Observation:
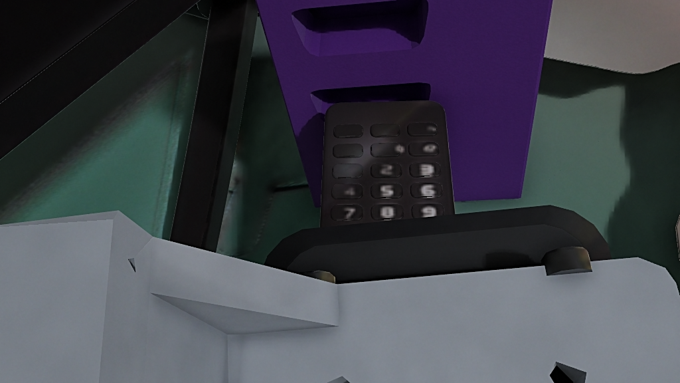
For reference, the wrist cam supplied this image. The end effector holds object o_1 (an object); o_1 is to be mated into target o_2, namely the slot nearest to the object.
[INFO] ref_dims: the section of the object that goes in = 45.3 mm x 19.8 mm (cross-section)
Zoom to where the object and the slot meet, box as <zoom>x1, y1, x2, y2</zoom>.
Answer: <zoom>200, 0, 490, 290</zoom>
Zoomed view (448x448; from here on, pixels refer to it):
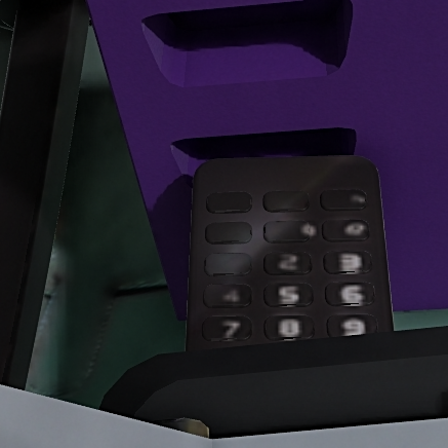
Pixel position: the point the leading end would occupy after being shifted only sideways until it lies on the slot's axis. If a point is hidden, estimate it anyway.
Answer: (265, 173)
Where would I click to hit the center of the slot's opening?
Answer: (265, 163)
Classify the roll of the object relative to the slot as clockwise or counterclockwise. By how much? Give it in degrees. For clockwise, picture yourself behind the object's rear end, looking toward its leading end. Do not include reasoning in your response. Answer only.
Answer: Clockwise, 5°
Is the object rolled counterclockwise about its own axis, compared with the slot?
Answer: No
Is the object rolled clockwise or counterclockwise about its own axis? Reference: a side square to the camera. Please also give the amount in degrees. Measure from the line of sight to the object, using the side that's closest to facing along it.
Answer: Clockwise, 1°
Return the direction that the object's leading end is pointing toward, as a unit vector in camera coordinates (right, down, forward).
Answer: [0.02, -0.84, 0.55]
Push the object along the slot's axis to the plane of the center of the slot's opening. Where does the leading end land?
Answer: (284, 168)
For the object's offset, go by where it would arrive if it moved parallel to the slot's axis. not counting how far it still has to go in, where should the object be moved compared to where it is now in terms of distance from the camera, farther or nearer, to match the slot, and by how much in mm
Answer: nearer, 1.9 mm
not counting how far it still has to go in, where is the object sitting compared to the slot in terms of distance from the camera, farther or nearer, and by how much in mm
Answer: farther, 1.9 mm
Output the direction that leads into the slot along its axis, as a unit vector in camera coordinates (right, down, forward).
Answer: [0.05, -0.79, 0.61]
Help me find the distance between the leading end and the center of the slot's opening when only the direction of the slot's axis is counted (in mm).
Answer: 3.4 mm
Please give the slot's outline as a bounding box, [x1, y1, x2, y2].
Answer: [170, 128, 356, 195]
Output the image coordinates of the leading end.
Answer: (284, 178)
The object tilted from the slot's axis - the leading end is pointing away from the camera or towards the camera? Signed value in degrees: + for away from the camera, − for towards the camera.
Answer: -4
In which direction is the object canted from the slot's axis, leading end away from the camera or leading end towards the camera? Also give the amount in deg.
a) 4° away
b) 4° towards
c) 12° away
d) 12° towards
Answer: b
